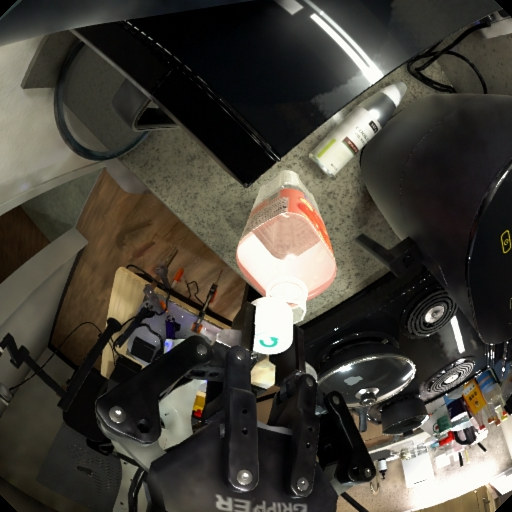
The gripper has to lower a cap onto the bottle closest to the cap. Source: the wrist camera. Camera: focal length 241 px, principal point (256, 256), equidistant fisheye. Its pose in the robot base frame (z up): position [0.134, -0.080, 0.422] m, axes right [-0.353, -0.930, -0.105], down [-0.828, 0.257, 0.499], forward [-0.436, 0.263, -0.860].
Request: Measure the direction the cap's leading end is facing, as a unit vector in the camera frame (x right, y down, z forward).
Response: [0.10, -0.49, 0.87]
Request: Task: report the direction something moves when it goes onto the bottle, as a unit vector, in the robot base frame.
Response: [0.00, 0.00, -1.00]
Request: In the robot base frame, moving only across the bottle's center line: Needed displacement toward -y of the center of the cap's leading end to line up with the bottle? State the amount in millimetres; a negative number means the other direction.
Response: 10.8
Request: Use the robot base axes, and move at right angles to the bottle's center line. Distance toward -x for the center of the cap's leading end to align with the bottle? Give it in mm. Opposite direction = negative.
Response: 7.6
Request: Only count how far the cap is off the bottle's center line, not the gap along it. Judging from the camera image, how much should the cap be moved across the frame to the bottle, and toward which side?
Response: 12.7 mm toward the right
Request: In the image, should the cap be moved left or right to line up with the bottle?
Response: Right
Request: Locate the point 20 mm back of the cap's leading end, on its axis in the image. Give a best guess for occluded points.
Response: (267, 336)
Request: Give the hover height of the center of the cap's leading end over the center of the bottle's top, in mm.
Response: 5.7 mm
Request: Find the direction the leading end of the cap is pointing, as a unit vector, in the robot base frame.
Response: [-0.01, 0.01, -1.00]
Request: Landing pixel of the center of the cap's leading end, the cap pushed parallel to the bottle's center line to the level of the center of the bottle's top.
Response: (270, 308)
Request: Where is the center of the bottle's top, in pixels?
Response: (288, 313)
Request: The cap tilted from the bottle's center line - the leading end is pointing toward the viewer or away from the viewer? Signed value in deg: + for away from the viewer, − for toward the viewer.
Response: 0.8
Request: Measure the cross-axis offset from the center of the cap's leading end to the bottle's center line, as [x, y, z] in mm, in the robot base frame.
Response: [-7.6, -10.8, 0.0]
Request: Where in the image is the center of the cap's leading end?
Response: (269, 314)
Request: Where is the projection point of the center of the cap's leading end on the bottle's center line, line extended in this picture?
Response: (288, 318)
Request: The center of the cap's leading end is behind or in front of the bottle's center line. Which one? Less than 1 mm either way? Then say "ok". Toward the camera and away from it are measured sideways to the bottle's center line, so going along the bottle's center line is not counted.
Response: in front
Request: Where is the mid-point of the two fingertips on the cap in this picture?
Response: (268, 324)
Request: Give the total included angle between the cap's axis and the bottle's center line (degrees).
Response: 0.8 deg
